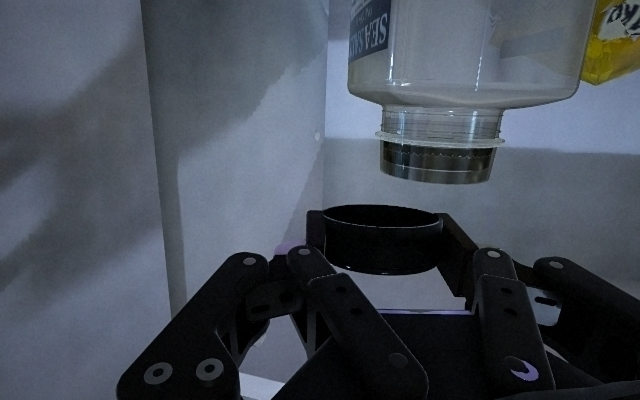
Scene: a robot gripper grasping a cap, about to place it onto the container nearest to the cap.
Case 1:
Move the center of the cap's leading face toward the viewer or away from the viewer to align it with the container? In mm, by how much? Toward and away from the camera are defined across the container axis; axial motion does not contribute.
Unclear from this view: probably between 9.0 mm away and 19.0 mm away. A closer look or another angle would help.
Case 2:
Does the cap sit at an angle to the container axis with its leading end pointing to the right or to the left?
left
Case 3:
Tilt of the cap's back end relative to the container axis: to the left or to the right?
right
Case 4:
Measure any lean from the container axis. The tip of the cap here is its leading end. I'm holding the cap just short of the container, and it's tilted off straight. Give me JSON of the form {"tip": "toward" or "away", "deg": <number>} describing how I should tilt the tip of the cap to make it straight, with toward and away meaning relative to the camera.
{"tip": "toward", "deg": 7}
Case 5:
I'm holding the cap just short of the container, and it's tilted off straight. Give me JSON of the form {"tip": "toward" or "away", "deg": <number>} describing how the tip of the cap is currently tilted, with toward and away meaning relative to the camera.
{"tip": "away", "deg": 7}
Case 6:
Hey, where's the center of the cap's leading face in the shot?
(379,214)
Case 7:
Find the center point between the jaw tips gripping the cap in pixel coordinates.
(375,228)
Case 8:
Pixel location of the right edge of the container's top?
(488,177)
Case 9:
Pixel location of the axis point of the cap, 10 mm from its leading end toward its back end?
(378,235)
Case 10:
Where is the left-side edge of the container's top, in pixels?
(379,168)
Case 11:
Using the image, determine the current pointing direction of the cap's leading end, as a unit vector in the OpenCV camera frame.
[0.02, -0.99, -0.16]
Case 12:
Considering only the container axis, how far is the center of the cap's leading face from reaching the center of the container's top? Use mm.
18.0 mm
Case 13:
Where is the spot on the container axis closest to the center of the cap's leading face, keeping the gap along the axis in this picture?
(427,209)
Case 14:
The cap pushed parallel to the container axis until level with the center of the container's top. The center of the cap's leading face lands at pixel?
(382,175)
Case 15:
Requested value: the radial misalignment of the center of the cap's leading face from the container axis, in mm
26.7 mm
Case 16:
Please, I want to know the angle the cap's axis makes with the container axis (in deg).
7 degrees
